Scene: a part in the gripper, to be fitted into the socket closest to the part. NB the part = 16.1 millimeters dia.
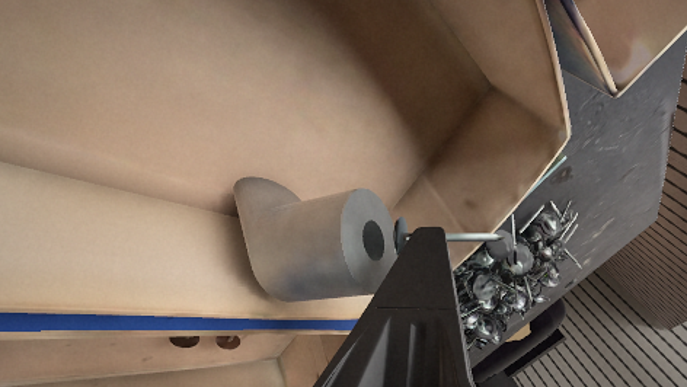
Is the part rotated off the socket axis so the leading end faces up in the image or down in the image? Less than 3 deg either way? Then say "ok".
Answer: Up
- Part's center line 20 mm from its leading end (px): [449, 237]
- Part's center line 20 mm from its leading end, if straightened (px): [447, 229]
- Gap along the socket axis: 12.5 mm

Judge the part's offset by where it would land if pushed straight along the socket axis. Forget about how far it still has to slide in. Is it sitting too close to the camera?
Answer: Yes

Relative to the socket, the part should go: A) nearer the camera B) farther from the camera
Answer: B
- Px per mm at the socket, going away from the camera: 1.2
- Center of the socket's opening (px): [374, 240]
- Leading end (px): [397, 237]
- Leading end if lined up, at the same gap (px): [401, 236]

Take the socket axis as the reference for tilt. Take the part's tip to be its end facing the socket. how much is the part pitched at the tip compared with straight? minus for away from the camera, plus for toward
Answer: +8°
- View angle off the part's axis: 73 deg
